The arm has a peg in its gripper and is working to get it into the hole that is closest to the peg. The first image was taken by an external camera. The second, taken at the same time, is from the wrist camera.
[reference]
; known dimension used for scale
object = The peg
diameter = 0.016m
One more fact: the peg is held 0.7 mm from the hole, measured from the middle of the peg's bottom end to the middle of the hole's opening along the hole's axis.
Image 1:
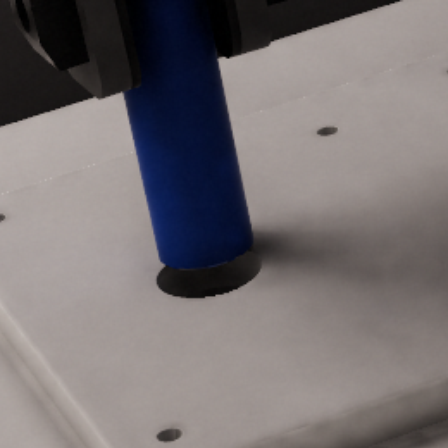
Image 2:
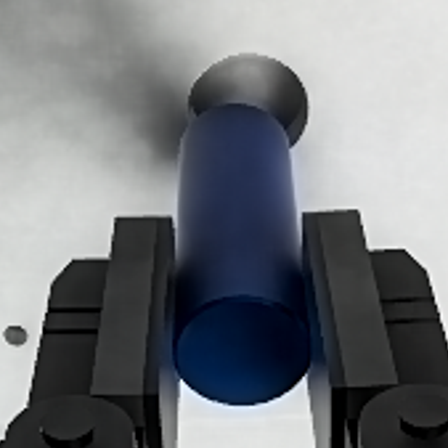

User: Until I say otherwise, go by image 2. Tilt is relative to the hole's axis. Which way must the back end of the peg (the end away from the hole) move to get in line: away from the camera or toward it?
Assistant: Toward it
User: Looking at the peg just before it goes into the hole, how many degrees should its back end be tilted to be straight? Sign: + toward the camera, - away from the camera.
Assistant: +3.8°
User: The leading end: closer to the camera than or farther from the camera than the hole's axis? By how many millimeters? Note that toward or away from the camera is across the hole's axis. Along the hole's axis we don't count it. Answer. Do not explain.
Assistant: 6 mm farther
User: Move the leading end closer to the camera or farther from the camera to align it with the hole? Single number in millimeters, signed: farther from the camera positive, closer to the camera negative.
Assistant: -6
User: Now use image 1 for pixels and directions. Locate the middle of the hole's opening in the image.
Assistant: [208, 271]
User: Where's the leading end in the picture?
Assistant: [206, 250]
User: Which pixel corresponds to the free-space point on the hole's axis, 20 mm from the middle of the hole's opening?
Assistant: [187, 161]
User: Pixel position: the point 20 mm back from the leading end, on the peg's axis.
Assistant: [183, 138]
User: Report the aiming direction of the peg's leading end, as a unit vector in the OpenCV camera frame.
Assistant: [0.21, 0.88, 0.43]
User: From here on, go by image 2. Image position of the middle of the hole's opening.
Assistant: [248, 110]
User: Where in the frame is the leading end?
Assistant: [234, 151]
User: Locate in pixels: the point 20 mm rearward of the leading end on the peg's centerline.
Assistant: [237, 223]
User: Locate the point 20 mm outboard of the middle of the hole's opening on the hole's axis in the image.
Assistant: [251, 170]
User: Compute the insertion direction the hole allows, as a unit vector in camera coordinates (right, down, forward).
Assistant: [-0.08, -0.30, 0.95]
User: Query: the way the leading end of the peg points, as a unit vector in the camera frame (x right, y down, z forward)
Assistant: [-0.08, -0.36, 0.93]
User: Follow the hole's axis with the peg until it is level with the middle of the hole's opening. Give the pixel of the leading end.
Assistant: [234, 149]
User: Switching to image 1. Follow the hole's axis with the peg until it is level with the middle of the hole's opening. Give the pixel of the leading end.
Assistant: [207, 254]
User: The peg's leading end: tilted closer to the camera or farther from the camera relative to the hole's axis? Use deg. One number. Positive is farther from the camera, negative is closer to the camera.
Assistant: -3.6
